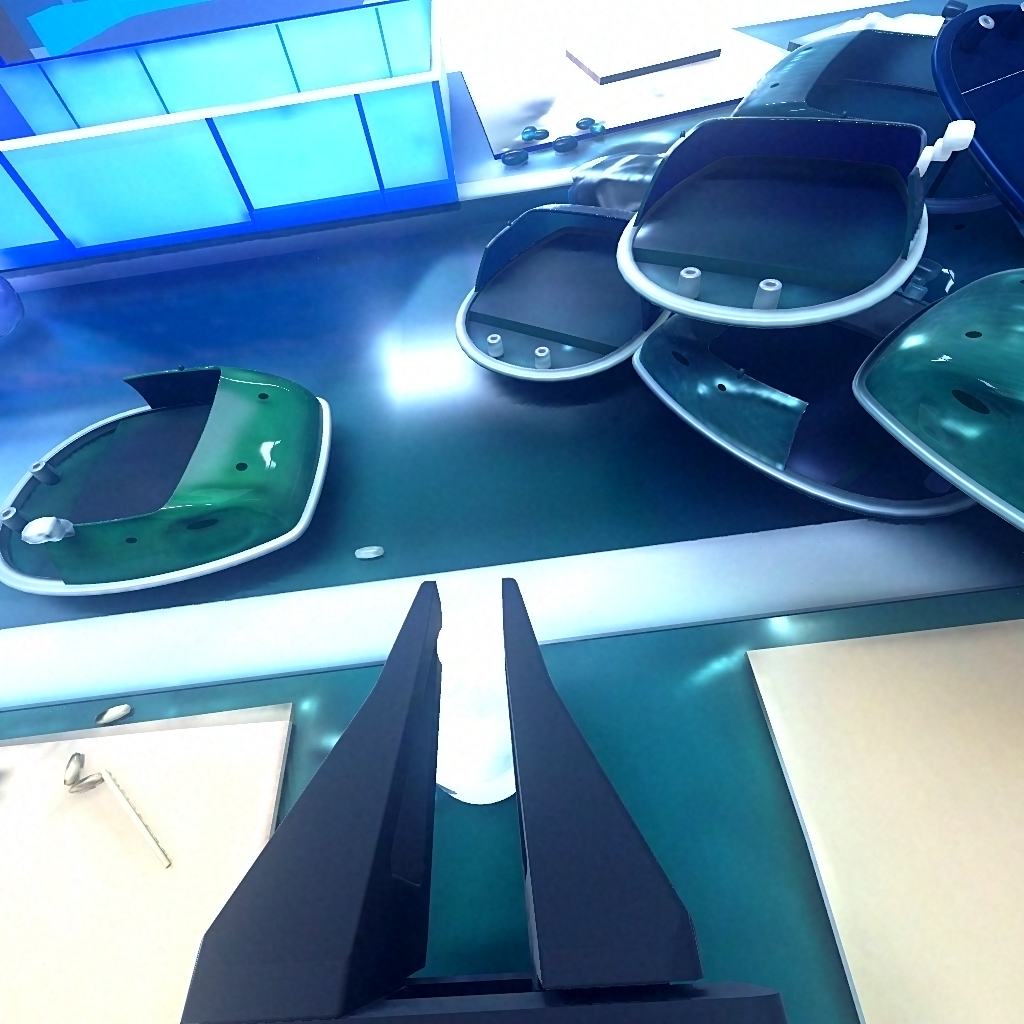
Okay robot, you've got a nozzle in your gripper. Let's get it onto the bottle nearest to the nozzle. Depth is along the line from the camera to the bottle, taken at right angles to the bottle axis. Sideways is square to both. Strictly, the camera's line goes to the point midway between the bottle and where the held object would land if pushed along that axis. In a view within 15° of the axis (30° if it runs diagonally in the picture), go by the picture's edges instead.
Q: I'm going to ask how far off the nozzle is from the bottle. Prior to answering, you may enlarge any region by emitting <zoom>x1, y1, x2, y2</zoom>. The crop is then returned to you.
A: <zoom>360, 550, 620, 810</zoom>
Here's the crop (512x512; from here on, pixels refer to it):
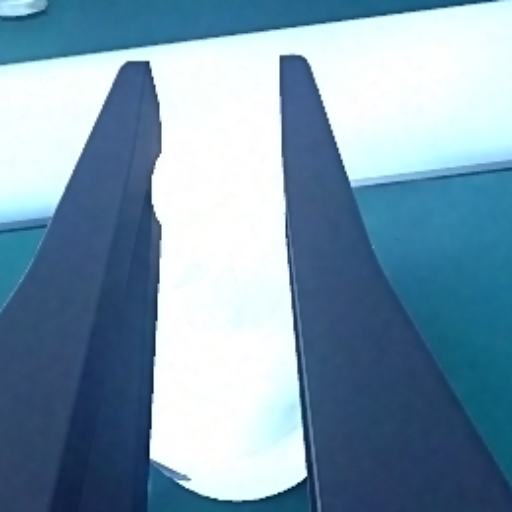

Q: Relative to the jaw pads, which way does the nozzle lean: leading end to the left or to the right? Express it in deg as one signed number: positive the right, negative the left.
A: 1

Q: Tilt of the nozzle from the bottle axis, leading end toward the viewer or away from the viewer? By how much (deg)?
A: away, 16°

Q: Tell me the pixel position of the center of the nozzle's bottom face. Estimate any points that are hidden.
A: (226, 201)

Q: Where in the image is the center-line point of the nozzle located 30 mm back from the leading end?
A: (206, 169)

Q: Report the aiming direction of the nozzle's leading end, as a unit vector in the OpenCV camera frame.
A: [0.01, 0.37, 0.93]

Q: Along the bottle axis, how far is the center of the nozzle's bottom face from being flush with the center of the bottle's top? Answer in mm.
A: 11.9 mm

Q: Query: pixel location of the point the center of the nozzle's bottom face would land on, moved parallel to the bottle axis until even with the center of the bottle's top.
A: (239, 232)

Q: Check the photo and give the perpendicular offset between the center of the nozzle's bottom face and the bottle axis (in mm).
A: 8.6 mm
